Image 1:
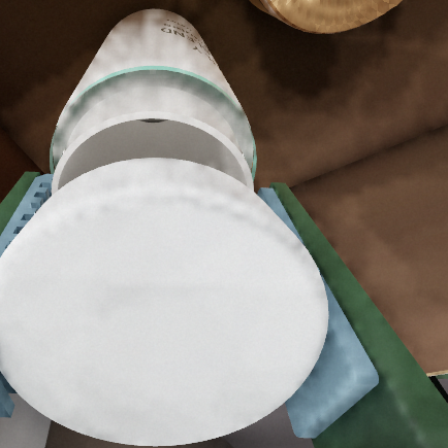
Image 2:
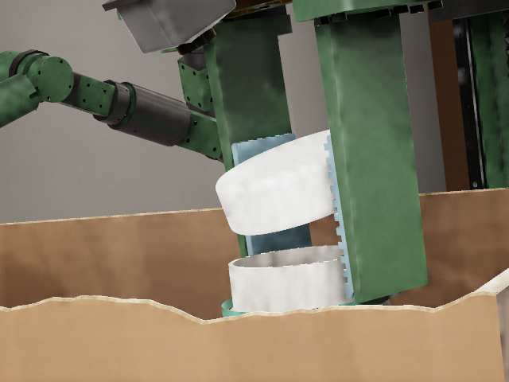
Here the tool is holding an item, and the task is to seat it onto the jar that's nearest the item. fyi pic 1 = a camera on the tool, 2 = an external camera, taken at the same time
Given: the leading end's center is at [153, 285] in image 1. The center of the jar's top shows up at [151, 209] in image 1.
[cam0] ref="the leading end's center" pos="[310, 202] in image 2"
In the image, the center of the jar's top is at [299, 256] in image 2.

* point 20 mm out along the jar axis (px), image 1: [151, 284]
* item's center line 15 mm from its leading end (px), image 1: [154, 347]
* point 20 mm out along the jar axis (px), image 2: [291, 189]
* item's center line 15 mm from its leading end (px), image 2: [293, 156]
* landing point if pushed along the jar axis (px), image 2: [316, 252]
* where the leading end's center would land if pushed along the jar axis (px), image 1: [153, 231]

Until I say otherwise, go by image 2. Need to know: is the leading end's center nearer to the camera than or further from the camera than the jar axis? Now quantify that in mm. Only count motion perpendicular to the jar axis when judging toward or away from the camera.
further, 4 mm

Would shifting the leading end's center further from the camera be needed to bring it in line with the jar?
no

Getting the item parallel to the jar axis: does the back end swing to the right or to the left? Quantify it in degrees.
right, 13°

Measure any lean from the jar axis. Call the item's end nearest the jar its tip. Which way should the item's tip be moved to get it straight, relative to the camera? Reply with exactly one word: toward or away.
toward

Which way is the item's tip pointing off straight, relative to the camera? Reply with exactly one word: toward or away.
away

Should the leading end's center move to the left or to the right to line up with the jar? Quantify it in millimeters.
left, 5 mm

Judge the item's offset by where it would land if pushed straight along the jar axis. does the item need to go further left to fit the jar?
yes

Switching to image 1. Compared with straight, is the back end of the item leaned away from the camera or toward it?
Toward the camera

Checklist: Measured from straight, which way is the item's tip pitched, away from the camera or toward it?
The tip is pitched 16° away from the camera.
